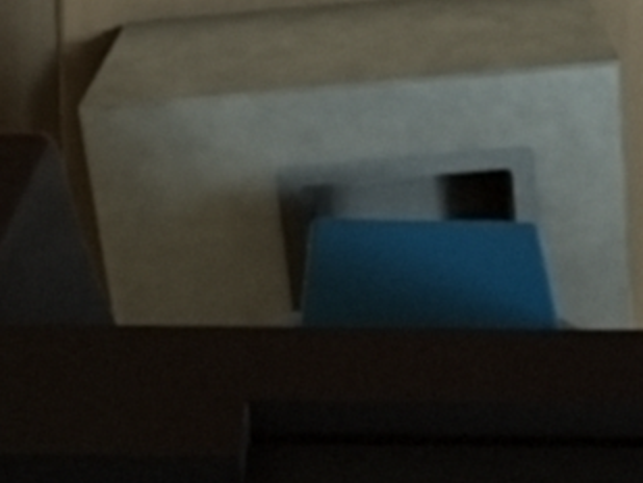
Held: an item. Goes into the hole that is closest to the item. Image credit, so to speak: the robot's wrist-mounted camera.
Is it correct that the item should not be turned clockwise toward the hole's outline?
Yes

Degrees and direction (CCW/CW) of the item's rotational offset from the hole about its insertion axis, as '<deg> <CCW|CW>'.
7 CW

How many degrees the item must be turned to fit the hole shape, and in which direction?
7° counterclockwise

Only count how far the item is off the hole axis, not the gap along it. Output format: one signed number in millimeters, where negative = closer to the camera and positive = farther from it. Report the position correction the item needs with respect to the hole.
9.2

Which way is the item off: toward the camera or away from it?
Toward the camera, 9.2 mm.

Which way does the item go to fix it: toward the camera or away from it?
Away from the camera, 9.2 mm.

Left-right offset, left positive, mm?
-0.8 mm
